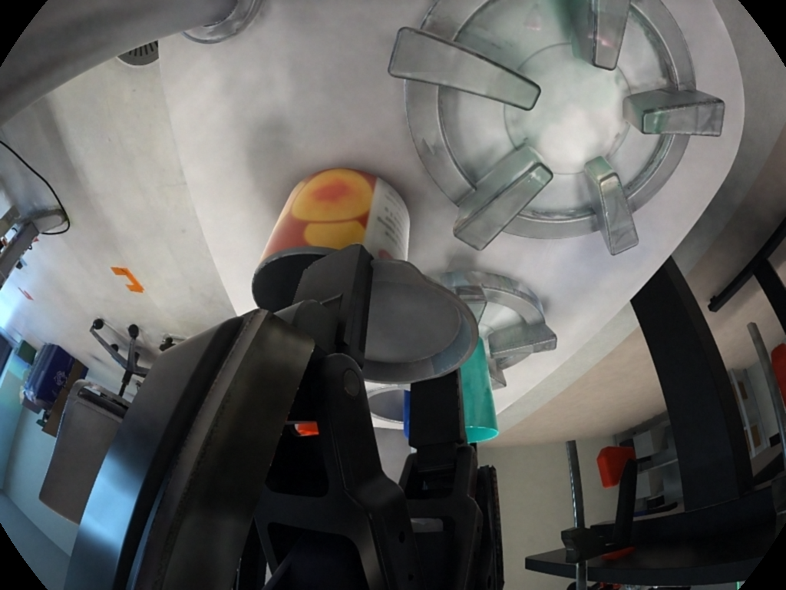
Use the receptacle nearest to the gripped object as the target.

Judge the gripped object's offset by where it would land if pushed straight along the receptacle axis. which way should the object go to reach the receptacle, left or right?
left
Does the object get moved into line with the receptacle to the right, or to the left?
left
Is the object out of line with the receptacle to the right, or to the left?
right
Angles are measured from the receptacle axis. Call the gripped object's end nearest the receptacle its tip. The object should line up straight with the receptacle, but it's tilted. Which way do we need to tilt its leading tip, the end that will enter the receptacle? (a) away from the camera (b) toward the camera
b
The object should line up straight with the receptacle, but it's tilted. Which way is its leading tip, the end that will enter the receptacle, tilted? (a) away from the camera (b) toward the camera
a
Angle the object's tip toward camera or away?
toward
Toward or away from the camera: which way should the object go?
Away from the camera
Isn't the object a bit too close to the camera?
Yes
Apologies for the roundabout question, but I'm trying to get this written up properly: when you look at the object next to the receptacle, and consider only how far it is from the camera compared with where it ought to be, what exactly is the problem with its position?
It's too close to the camera
